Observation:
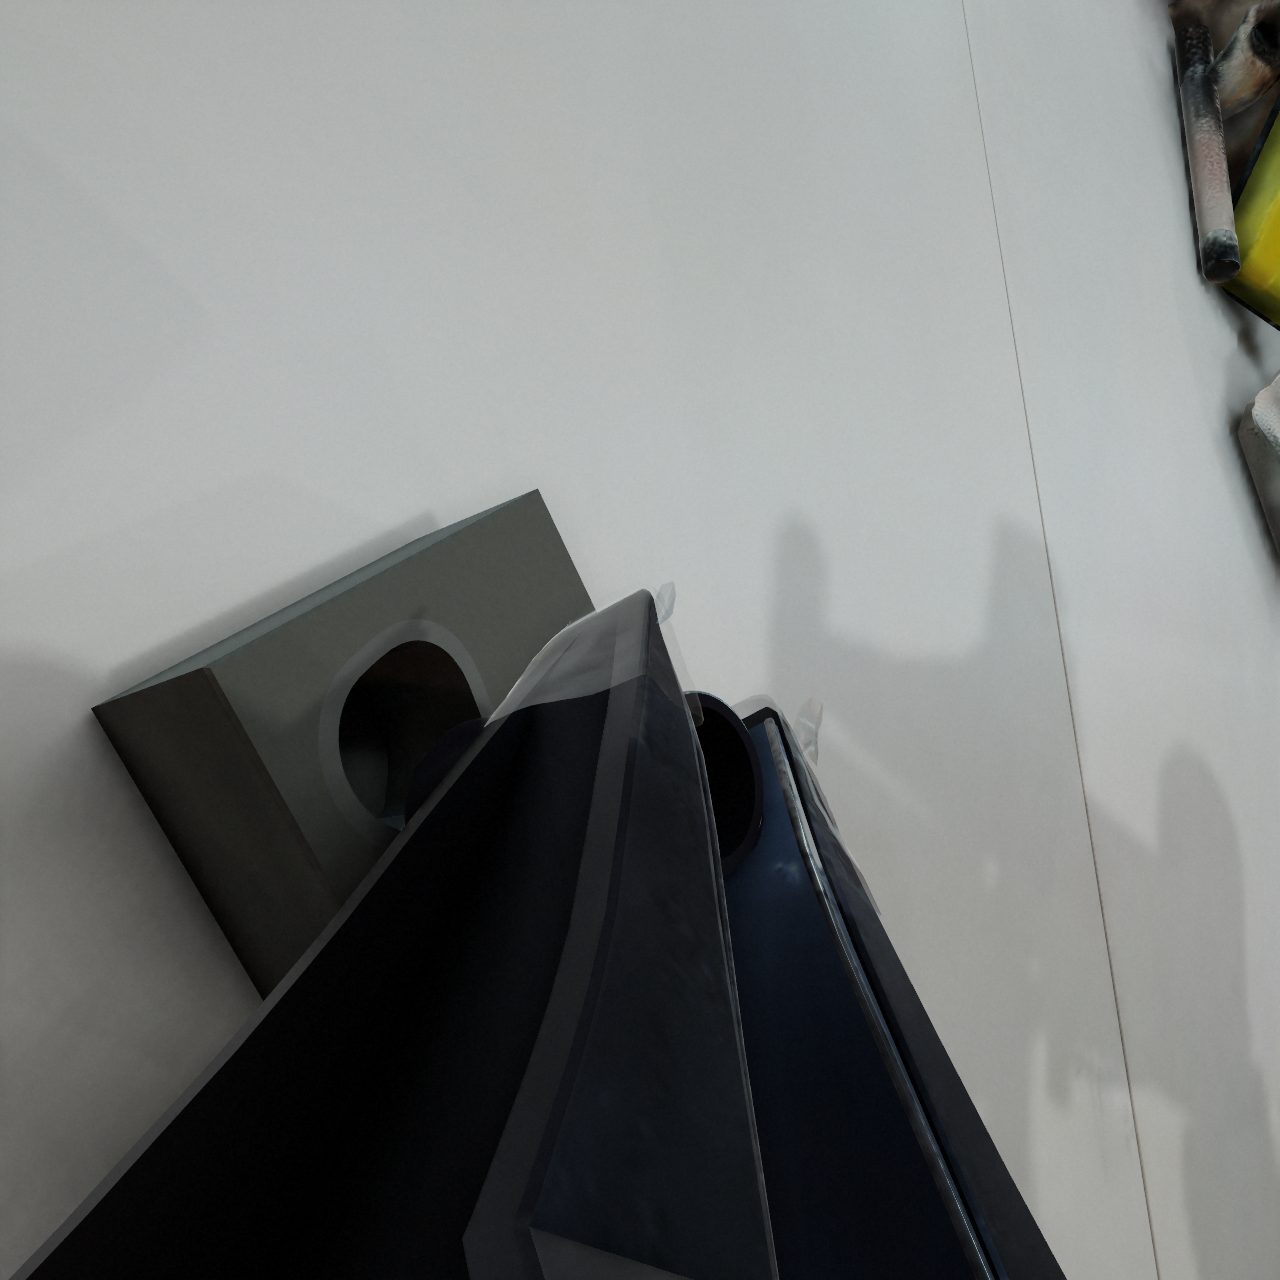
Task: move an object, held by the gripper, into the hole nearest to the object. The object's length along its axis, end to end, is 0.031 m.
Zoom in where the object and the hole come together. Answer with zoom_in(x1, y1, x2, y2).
zoom_in(210, 510, 810, 1110)
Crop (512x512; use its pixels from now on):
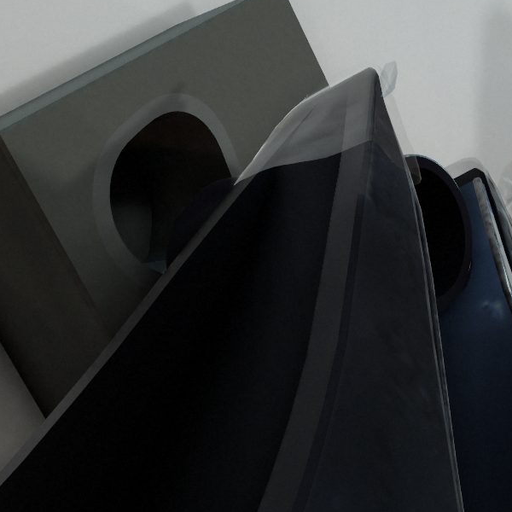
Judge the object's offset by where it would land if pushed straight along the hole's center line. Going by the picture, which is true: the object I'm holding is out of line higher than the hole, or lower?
lower
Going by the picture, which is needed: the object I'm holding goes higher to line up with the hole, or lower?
higher
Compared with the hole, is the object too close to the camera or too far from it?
Too close
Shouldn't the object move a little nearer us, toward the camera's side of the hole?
No
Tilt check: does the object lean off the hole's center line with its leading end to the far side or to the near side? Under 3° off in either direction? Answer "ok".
ok
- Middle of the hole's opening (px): (179, 191)
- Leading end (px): (219, 253)
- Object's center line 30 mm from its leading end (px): (420, 225)
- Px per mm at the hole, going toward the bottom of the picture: 8.3
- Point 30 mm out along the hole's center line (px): (359, 151)
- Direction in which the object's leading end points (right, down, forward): [-0.73, 0.18, 0.66]
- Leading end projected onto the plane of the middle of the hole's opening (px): (183, 258)
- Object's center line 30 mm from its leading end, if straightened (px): (420, 223)
